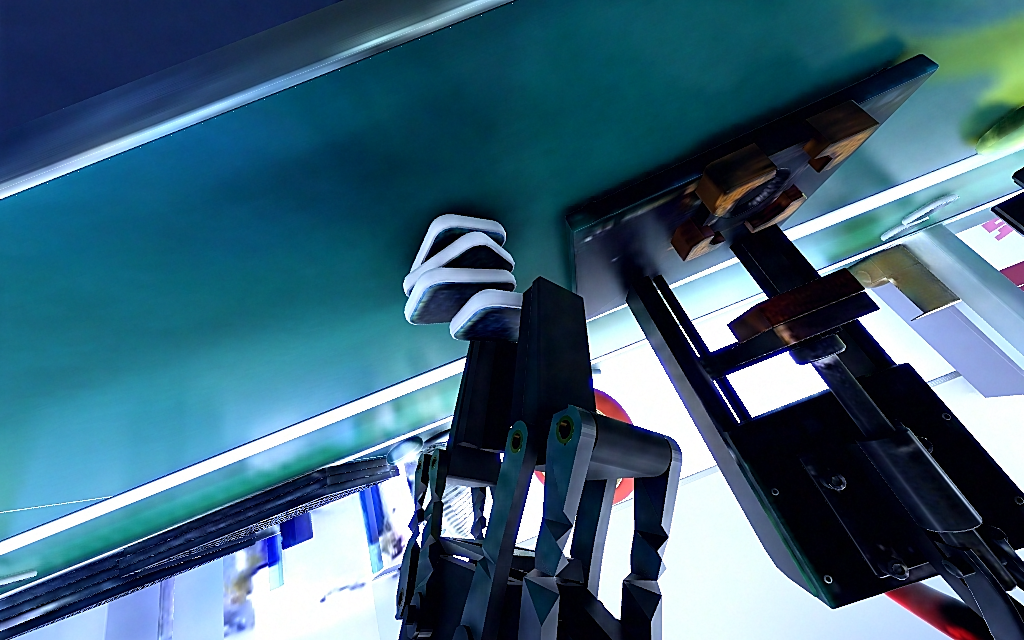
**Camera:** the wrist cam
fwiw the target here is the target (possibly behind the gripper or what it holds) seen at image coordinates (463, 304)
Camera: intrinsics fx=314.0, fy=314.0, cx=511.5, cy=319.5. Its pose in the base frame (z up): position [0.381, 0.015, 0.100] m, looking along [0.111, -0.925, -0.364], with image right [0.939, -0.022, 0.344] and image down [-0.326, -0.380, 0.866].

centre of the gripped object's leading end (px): x=506, y=306
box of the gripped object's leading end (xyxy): [452, 284, 560, 323]
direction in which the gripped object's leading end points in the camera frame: [-0.17, -0.90, 0.39]
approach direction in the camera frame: [-0.34, -0.87, 0.36]
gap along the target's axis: 8 mm
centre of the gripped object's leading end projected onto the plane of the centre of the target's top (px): x=500, y=291
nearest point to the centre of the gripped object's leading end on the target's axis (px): x=468, y=320
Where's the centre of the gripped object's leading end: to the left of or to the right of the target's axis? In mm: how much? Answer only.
right, 18 mm
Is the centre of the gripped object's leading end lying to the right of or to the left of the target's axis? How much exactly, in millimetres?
right, 18 mm
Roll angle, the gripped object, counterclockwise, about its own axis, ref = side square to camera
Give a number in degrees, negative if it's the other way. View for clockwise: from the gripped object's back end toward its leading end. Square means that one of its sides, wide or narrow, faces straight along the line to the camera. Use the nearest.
-35
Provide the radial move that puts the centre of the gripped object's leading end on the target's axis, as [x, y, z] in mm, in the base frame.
[-18.3, -0.5, 0.0]
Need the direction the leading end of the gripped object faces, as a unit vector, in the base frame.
[0.17, -0.01, -0.98]
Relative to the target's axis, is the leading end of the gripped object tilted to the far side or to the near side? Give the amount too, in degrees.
far side, 1°
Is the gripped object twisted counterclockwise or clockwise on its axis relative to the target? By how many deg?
clockwise, 1°
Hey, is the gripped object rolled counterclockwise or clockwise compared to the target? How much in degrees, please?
clockwise, 1°
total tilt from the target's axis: 10°
